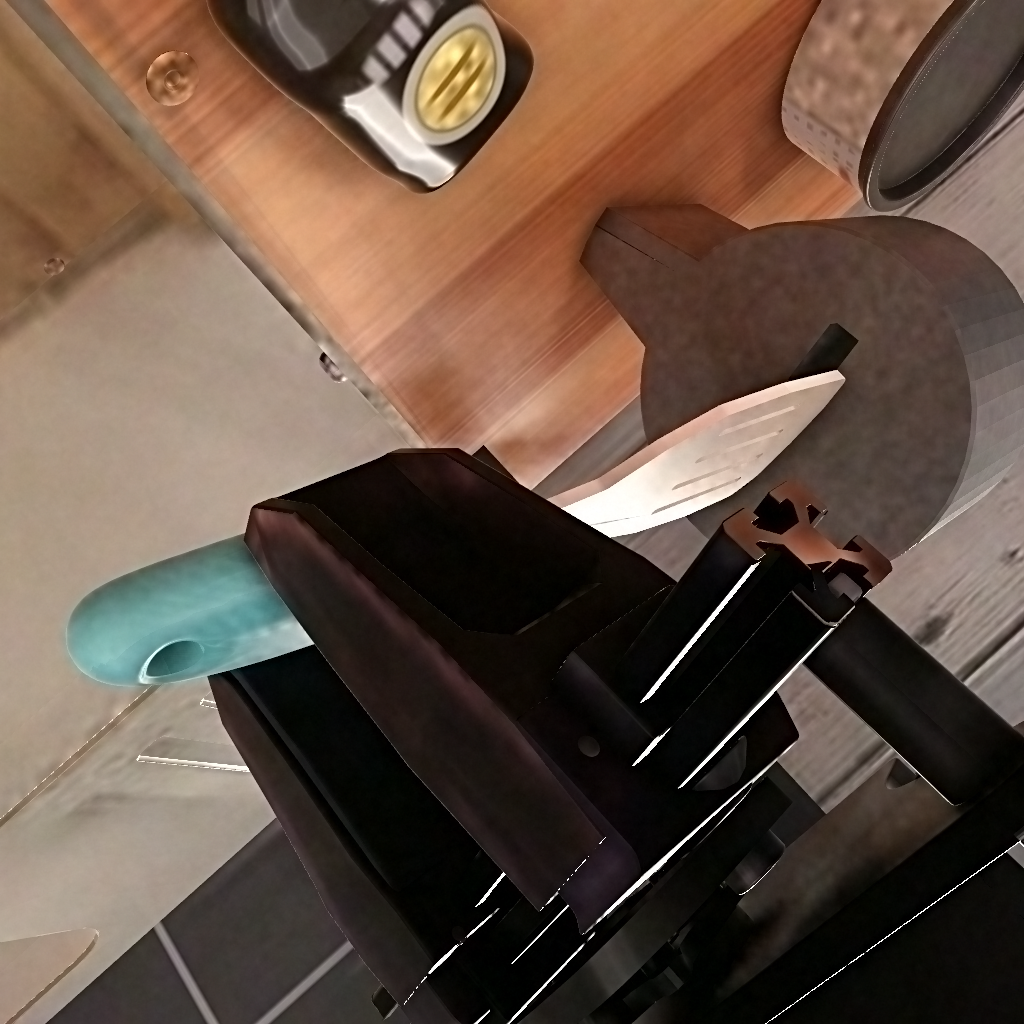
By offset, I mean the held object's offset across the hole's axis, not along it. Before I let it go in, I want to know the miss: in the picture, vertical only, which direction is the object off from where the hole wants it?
Down
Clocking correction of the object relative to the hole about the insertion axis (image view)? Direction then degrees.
CCW 5 deg
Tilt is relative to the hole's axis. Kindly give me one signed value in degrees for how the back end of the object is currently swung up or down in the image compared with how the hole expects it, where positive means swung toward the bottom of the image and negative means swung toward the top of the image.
-2°
